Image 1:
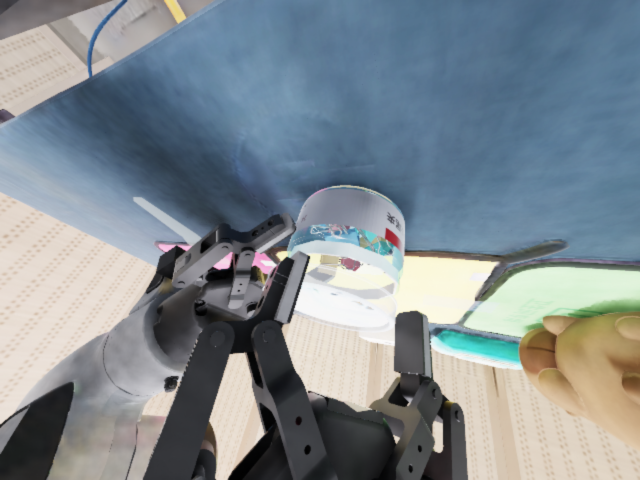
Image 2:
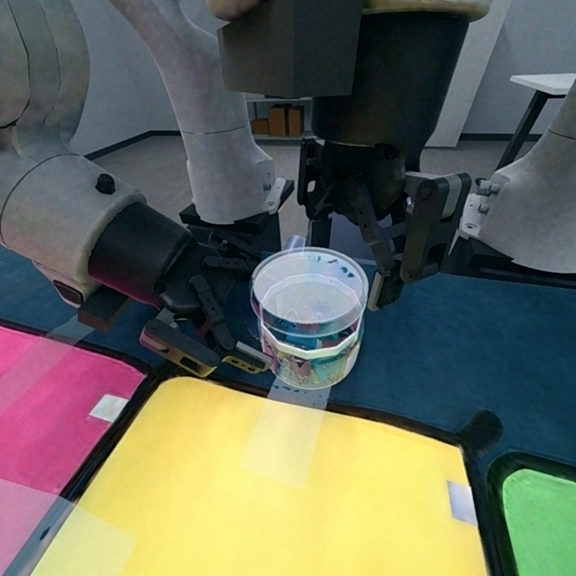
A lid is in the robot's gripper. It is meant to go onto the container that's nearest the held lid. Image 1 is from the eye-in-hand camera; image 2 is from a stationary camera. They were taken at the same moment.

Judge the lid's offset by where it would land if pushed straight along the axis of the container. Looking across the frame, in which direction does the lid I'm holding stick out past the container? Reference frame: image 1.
To the left.

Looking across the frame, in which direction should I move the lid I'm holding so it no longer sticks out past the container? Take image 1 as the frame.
To the right.

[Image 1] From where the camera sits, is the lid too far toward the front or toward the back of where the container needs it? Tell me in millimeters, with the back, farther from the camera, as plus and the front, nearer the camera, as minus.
-4 mm

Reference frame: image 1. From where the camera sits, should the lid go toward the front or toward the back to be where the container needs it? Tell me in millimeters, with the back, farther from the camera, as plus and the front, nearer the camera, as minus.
+4 mm

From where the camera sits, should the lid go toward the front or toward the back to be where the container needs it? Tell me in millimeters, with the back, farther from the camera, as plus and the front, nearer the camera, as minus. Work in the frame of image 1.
+4 mm

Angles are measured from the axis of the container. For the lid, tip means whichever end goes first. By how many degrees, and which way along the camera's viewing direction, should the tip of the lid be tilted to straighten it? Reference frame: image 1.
2° toward the camera

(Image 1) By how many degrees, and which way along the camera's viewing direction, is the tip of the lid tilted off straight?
2° away from the camera
